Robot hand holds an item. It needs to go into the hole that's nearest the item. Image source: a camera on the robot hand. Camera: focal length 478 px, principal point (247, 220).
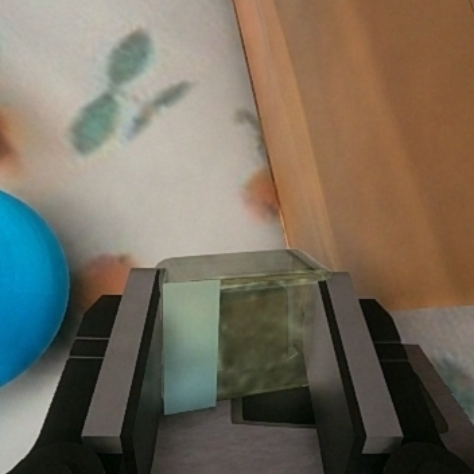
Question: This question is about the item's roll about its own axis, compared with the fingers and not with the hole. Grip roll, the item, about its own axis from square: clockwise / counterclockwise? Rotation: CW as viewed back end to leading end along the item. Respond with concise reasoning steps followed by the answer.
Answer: Across its leading end, its midline runs from (160, 400) to (308, 372)
Square in the fingers, that would run from (160, 386) to (315, 385)
So it's rolled about 16° counterclockwise
=> counterclockwise
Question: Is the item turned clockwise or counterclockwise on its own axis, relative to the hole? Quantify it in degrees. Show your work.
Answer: Across its leading end, its midline runs from (160, 400) to (308, 372)
Matched to the hole, that would run from (160, 385) to (315, 385)
So it's rolled about 16° counterclockwise
=> counterclockwise, 16 degrees
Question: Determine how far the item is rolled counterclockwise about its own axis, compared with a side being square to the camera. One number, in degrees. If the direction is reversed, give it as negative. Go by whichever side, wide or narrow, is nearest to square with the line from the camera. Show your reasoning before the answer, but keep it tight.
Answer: Across its leading end, its midline runs from (160, 400) to (308, 372)
Square to the camera, that would run from (160, 384) to (315, 387)
So it's rolled about 18° counterclockwise
=> 18
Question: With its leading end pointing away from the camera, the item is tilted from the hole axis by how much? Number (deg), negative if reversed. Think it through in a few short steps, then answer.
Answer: Leading end at (238, 385)
20 mm back along its center line: (239, 301)
If it were straight, that would be at (243, 300)
The difference has a component of 0.6 px closer to the camera
At about 2.33 px/mm, that's 0.6 / 2.33 = 0.3 mm
Its back end leans asin(0.3 / 20) = 1° that way, so its leading end points farther from the camera
=> 1
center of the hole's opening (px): (332, 394)
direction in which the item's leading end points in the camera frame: [-0.02, 0.95, 0.30]
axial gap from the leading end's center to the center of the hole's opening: 0.8 mm
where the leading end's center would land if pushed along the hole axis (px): (237, 388)
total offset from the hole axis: 20.3 mm
